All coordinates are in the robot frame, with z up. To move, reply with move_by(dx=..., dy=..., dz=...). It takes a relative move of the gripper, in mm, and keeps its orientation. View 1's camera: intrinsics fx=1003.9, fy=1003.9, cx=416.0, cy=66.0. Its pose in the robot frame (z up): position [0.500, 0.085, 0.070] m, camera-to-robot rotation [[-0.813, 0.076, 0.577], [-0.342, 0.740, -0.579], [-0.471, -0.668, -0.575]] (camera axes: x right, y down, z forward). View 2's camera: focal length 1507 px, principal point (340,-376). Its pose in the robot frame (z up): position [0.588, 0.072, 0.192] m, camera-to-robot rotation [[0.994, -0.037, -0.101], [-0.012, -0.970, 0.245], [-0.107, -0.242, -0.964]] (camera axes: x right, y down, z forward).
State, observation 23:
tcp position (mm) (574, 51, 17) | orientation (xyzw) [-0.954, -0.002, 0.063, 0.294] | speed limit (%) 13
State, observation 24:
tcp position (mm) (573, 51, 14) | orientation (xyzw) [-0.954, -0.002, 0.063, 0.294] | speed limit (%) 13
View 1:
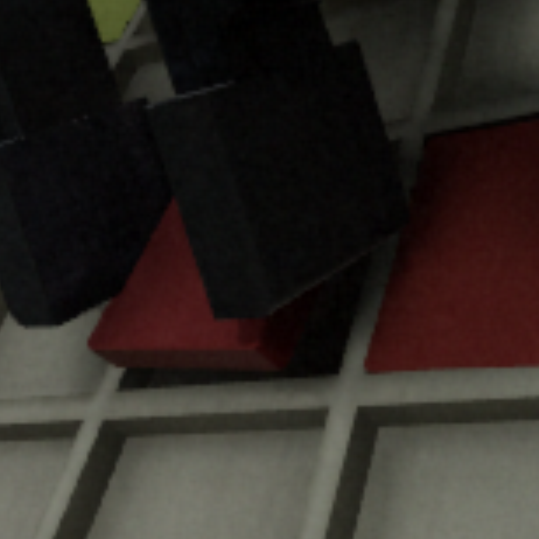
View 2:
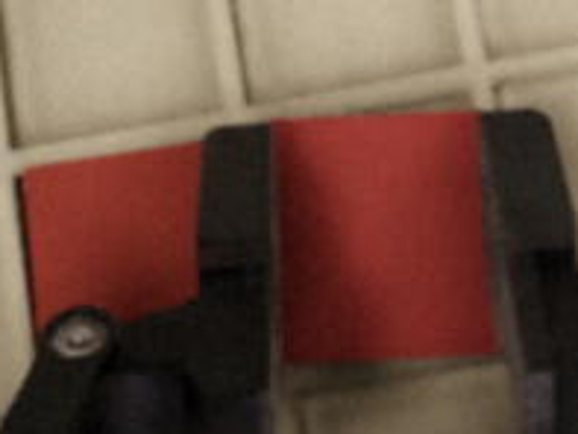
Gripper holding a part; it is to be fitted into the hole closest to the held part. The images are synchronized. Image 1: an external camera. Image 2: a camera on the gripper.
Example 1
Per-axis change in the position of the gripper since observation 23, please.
(-1, 0, -3)
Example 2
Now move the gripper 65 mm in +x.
move_by(dx=65, dy=0, dz=0)
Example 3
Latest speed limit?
13%
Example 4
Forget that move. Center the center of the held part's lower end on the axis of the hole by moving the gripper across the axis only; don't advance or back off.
move_by(dx=0, dy=0, dz=0)
